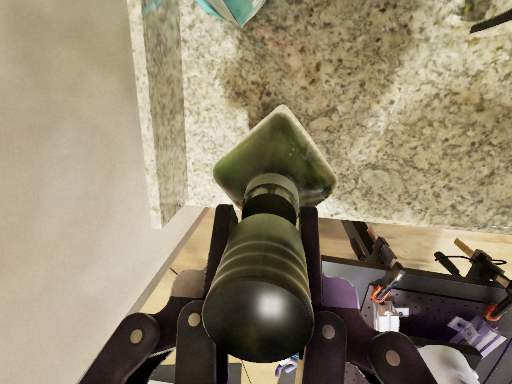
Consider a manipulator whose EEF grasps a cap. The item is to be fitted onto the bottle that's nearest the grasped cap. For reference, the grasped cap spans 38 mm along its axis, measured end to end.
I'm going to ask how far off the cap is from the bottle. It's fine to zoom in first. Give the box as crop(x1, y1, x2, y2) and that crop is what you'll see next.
crop(160, 170, 350, 360)
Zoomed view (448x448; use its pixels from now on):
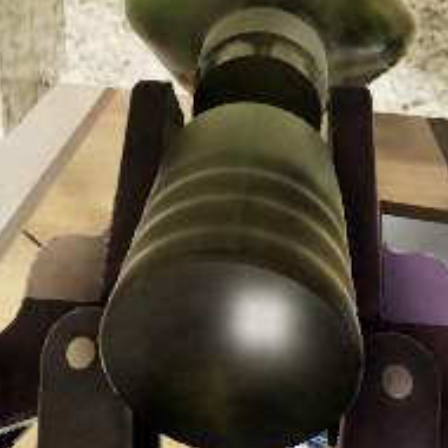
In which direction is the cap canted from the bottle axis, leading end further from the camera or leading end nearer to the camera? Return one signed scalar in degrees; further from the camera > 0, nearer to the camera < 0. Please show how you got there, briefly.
Leading end at (249, 182)
30 mm back along its center line: (233, 312)
If it were straight, that would be at (232, 314)
The difference has a component of 2.2 px nearer to the camera
At about 6.16 px/mm, that's 2.2 / 6.16 = 0.4 mm
Its tail end leans asin(0.4 / 30) = 1° that way, so its leading end points further from the camera
=> 1
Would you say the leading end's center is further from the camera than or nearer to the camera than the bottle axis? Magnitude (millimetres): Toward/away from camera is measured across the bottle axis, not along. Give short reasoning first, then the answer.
Leading end at (249, 182), bottle at (256, 116)
Gap along the axis ≈ 22.2 mm
Pushed straight on, it lands at (256, 123)
Its miss has a component of 7.6 px further from the camera
Scale that way ≈ 4.3 px/mm
Offset = 7.6 / 4.3 = 1.8 mm
=> Further, 1.8 mm
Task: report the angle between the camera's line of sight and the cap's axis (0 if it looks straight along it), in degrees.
32°
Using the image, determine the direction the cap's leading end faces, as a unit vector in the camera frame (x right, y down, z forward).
[0.10, -0.34, 0.94]
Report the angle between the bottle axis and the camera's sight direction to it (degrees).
27°
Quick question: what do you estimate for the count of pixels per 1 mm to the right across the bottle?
4.8
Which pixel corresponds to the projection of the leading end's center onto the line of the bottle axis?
(248, 173)
